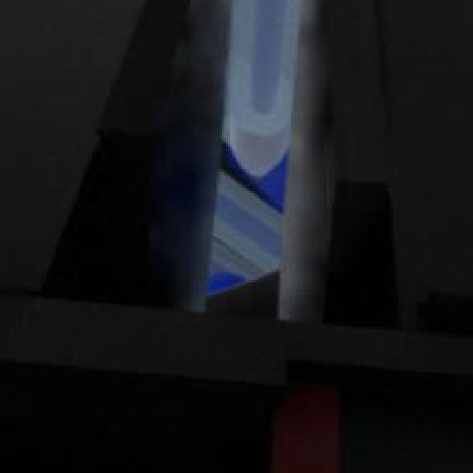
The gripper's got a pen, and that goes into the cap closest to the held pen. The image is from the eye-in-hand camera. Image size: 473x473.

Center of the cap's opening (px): (225, 308)
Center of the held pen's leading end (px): (255, 181)
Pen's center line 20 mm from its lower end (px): (261, 118)
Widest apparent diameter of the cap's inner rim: 63 px
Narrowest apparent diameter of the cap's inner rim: 58 px
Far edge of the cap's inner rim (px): (229, 278)
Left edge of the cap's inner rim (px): (194, 303)
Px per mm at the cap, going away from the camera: 7.8
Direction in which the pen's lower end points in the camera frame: [-0.01, 0.42, 0.91]
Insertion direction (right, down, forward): [-0.04, 0.49, 0.87]
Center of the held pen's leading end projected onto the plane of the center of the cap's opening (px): (245, 253)
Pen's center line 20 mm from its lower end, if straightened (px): (267, 103)
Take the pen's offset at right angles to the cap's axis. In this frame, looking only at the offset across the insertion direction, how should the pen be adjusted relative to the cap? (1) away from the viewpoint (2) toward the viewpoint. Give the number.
2
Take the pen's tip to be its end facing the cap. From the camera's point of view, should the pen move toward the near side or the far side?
Toward the near side.
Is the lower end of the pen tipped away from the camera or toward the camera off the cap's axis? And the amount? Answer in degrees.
5.1 degrees away
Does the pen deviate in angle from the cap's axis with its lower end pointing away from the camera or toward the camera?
Away
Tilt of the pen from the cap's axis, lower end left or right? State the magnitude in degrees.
1.2 degrees right
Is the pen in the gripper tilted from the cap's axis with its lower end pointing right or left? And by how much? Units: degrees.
1.2 degrees right
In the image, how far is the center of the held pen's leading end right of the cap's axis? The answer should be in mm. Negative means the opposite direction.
+1
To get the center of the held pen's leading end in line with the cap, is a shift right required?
No
